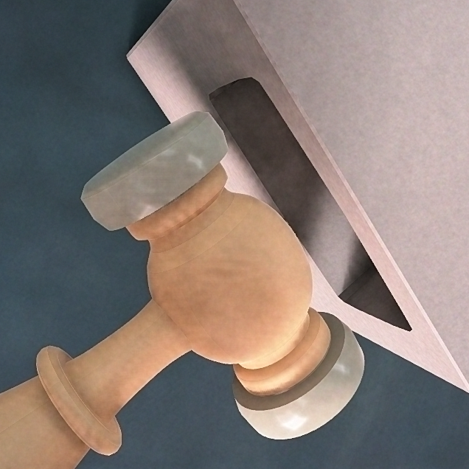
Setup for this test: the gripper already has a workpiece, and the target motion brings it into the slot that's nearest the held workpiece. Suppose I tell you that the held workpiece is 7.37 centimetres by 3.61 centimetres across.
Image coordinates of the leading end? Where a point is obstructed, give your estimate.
(287, 229)

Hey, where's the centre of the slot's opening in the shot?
(305, 208)

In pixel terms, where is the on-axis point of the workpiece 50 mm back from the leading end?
(117, 368)

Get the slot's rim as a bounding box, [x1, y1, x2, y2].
[203, 71, 420, 338]

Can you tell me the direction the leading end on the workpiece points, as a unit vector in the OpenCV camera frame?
[0.77, -0.58, 0.27]

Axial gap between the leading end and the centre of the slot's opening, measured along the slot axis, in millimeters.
8.8 mm

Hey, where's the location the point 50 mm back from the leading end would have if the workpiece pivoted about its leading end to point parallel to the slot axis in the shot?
(118, 369)

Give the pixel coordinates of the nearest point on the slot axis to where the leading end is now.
(280, 229)

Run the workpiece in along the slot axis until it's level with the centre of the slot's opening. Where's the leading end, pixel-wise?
(313, 207)

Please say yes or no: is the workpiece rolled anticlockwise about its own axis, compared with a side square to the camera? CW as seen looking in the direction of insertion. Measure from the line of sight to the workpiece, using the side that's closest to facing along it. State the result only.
No

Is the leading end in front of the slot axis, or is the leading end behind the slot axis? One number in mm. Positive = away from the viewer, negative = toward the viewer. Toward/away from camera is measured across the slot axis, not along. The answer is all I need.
-5.3

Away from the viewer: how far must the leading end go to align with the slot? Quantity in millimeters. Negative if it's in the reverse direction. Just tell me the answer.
5.3

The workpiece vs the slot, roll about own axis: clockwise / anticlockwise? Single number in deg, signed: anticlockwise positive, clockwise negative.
-1

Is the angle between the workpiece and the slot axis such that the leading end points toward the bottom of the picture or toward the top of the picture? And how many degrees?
0 degrees
